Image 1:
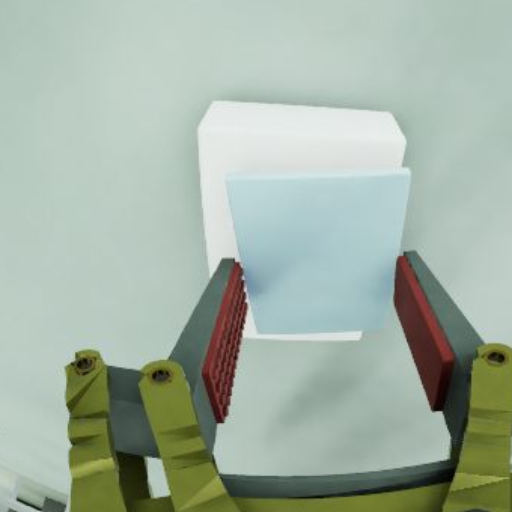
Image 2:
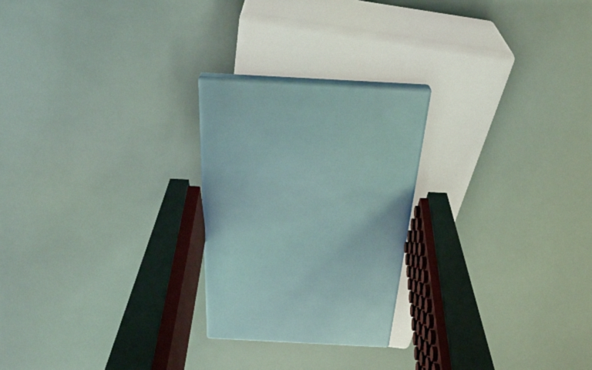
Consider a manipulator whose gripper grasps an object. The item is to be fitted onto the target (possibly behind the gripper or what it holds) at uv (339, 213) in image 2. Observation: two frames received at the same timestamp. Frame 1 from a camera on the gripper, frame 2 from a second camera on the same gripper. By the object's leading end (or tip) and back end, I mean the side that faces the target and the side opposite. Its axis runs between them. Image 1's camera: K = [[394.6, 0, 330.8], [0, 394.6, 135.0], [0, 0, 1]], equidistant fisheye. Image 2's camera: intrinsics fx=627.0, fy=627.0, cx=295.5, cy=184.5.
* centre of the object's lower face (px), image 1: (319, 264)
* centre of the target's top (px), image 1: (294, 261)
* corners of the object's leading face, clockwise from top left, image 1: (226, 171), (409, 166), (383, 323), (257, 328)
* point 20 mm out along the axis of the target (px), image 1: (294, 301)
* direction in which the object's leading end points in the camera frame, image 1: [-0.07, -0.49, 0.87]
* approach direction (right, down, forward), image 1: [-0.07, -0.42, 0.90]
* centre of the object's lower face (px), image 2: (305, 222)
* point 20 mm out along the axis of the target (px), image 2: (341, 260)
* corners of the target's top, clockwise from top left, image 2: (238, 13), (519, 56), (409, 352), (209, 326)
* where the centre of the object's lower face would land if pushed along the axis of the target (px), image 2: (305, 214)
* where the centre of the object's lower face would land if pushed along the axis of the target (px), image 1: (319, 258)
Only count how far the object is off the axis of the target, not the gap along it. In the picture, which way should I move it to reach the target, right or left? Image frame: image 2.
right
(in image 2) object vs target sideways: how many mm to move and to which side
9 mm, right
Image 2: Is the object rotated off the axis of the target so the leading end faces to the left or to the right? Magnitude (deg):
left, 1°
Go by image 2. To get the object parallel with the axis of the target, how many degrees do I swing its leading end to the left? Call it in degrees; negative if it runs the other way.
-1
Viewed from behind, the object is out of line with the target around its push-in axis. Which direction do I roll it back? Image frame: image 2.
Clockwise
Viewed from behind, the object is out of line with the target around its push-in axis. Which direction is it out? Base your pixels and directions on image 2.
Counterclockwise
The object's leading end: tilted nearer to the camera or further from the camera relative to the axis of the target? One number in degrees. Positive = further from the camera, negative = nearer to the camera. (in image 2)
4
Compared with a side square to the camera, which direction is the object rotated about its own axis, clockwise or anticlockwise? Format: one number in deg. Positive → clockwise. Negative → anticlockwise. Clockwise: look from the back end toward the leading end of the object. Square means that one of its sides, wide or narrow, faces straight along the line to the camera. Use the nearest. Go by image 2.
2
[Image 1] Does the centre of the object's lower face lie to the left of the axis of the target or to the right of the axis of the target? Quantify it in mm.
right, 9 mm
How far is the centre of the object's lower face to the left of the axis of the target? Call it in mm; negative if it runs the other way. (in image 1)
-9
